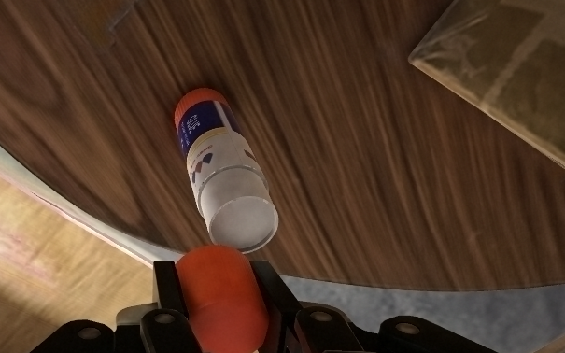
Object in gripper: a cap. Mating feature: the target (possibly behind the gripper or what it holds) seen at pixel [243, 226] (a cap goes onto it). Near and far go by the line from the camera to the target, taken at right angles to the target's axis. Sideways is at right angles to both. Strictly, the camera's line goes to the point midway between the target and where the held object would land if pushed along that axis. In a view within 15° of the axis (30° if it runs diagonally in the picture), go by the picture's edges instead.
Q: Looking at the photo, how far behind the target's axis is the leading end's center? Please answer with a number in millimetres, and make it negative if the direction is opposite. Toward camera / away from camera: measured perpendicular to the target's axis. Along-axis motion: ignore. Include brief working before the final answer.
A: Leading end at [210, 278], target at [243, 226]
Gap along the axis ≈ 17.0 mm
Pushed straight on, it lands at [202, 247]
Its miss has a component of 7.5 px away from the viewer
Scale that way ≈ 2.31 px/mm
Offset = 7.5 / 2.31 = 3.2 mm
Answer: 3.2

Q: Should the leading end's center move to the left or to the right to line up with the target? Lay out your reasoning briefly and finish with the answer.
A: Leading end at [210, 278], target at [243, 226]
Gap along the axis ≈ 17.0 mm
Pushed straight on, it lands at [202, 247]
Its miss has a component of 45.5 px to the left
Scale that way ≈ 2.95 px/mm
Offset = 45.5 / 2.95 = 15.4 mm
Answer: right

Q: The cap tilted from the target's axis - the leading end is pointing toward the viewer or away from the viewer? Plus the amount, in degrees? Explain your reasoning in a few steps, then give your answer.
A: Leading end at [210, 278]
20 mm back along its center line: [221, 320]
If it were straight, that would be at [221, 321]
The difference has a component of 0.2 px toward the viewer
At about 2.39 px/mm, that's 0.2 / 2.39 = 0.1 mm
Its back end leans asin(0.1 / 20) = 0° that way
Answer: 0 degrees
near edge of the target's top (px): [235, 198]
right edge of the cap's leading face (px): [250, 265]
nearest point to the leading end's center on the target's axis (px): [254, 256]
